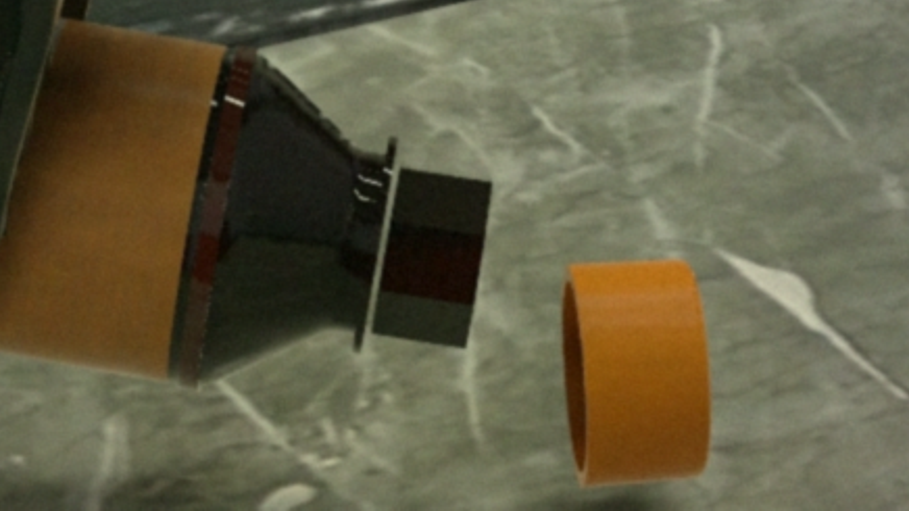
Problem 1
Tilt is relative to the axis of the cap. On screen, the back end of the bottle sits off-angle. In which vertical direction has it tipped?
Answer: Up
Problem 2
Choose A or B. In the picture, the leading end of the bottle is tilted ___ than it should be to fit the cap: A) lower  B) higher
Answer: A
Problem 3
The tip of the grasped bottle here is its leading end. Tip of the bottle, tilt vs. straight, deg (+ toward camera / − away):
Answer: 2°
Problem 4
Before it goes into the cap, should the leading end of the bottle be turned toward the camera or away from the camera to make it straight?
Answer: away
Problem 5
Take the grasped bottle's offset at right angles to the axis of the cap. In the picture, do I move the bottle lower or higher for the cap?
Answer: Move it lower in the picture.
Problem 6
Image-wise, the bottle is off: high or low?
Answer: High
